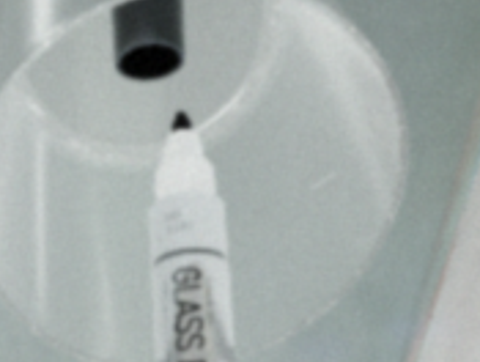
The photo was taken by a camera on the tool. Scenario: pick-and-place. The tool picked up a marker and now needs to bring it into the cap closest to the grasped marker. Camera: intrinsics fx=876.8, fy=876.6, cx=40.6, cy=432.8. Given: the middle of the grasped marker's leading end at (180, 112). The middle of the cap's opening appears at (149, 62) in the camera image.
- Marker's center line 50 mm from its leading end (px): (193, 323)
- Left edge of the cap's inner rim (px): (119, 65)
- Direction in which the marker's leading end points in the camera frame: [-0.01, -0.96, 0.27]
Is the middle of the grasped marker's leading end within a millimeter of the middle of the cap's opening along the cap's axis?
No
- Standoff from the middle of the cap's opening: 11 mm
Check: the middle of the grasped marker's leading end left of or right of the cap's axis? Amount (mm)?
Right, 6 mm
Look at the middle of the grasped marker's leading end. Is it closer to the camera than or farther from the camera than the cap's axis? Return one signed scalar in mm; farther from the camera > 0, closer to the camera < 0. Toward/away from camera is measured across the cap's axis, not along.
2
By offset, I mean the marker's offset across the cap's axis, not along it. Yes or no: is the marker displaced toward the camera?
No
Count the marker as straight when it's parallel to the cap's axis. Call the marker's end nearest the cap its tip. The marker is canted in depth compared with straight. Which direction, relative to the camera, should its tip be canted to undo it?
Toward the camera
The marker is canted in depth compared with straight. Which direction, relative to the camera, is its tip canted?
Away from the camera
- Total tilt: 7.0°
